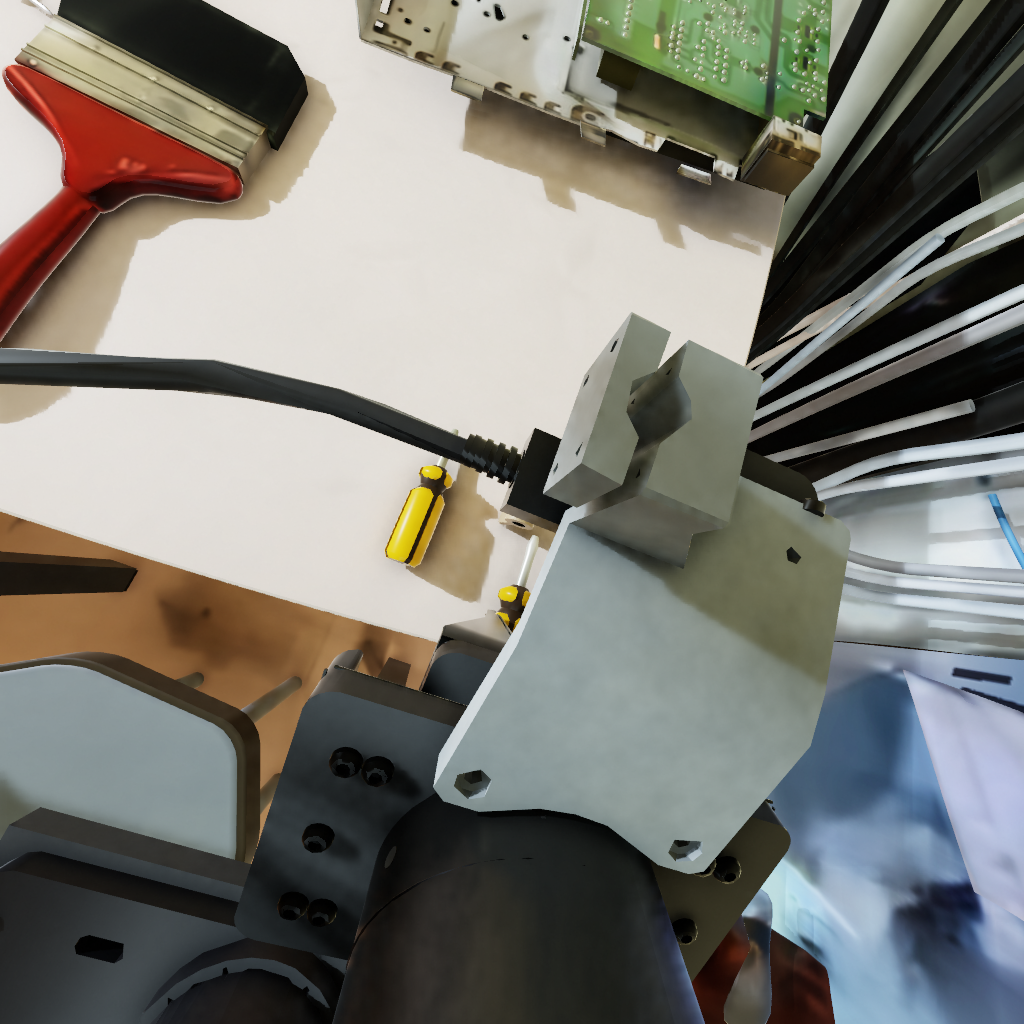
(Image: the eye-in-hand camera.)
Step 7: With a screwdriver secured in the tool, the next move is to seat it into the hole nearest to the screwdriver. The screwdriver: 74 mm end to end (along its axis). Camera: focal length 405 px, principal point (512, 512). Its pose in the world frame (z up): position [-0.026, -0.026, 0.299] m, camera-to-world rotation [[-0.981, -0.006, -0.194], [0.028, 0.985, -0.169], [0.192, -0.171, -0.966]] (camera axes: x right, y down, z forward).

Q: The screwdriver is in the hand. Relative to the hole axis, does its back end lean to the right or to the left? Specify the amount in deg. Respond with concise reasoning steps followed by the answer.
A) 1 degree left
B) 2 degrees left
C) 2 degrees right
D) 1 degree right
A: Leading end at (535, 536)
30 mm back along its center line: (516, 598)
If it were straight, that would be at (513, 598)
The difference has a component of 2.5 px to the right
At about 2.26 px/mm, that's 2.5 / 2.26 = 1.1 mm
Its back end leans asin(1.1 / 30) = 2° that way, so its leading end points to the left
Answer: C
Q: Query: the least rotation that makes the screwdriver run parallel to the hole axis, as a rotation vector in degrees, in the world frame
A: [-6, 2, -1]
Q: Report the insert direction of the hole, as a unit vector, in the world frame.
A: [-0.37, -0.93, 0.00]
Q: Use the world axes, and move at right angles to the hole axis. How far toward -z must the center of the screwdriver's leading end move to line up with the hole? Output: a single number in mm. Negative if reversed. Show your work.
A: Move to the right ≈ -9.4 mm, along [-0.92, 0.36, 0.17]
Move further from the camera ≈ 2.1 mm, along [-0.16, 0.06, -0.98]
z: -9.4 × 0.17 + 2.1 × -0.98 = -3.7 mm
Answer: 3.7
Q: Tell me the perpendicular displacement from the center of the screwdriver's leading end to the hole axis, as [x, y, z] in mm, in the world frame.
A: [8.3, -3.3, -3.7]
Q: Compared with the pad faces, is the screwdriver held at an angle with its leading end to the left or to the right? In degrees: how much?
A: 0 degrees
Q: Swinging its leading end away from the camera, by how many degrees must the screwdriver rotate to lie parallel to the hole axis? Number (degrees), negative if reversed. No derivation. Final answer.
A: -7
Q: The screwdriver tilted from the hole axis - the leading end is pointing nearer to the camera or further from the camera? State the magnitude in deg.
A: Further, 7 degrees
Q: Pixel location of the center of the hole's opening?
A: (518, 524)
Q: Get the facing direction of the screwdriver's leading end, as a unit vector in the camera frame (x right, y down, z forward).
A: [0.29, -0.89, 0.34]
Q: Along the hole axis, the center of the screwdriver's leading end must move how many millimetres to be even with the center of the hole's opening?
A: 3.3 mm
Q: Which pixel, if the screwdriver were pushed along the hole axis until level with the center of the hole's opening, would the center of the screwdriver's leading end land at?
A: (537, 530)
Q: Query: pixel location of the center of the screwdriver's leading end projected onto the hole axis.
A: (516, 530)
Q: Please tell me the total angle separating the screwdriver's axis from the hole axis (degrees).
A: 7 degrees
